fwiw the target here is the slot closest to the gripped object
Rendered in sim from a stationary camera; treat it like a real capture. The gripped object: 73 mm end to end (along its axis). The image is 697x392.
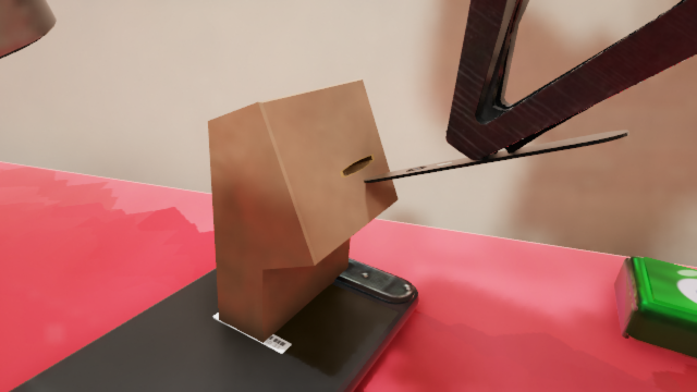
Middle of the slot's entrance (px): (358, 165)
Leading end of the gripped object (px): (368, 179)
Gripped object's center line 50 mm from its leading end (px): (526, 151)
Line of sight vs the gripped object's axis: 58°
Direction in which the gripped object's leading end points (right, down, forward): [-0.81, 0.13, 0.57]
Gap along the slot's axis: 1 mm
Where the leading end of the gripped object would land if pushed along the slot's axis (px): (366, 179)
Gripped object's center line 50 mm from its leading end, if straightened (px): (526, 147)
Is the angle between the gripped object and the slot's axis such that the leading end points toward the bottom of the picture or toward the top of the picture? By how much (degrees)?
Up, 1°
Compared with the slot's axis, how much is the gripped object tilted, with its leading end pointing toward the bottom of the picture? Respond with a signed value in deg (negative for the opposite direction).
-1
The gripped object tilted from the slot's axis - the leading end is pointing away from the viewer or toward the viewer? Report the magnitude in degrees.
0°
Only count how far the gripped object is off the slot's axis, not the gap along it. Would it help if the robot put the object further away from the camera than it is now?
No
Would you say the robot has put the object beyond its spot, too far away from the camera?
Yes
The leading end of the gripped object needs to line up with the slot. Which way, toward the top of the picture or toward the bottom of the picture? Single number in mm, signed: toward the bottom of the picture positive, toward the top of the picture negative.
-5
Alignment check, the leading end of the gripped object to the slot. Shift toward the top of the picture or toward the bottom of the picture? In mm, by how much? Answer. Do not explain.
Up, 5 mm
